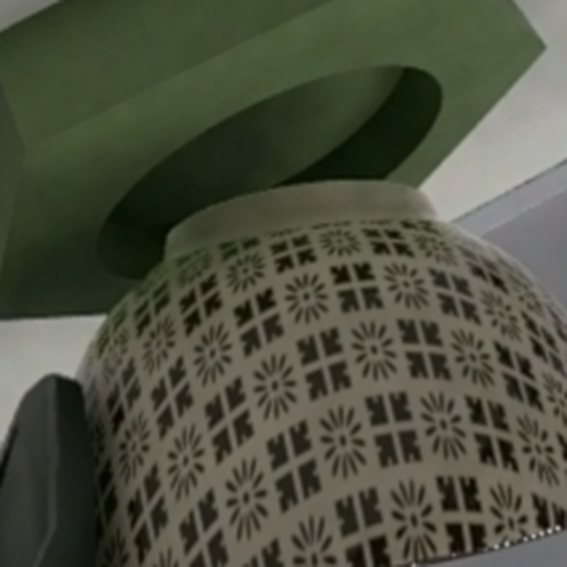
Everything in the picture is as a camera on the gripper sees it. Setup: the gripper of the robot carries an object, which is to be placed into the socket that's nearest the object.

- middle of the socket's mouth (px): x=276, y=185
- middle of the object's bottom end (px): x=300, y=224
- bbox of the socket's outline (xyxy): [95, 65, 442, 280]
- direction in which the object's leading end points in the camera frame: [-0.12, -0.94, 0.33]
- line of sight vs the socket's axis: 70°
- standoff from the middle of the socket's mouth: 9.6 mm
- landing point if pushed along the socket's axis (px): x=279, y=184

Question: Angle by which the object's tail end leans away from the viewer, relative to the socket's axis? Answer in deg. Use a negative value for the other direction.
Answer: 1

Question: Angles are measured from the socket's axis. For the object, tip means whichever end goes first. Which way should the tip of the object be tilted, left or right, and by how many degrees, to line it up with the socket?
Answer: Left, 18 degrees

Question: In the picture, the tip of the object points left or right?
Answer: right
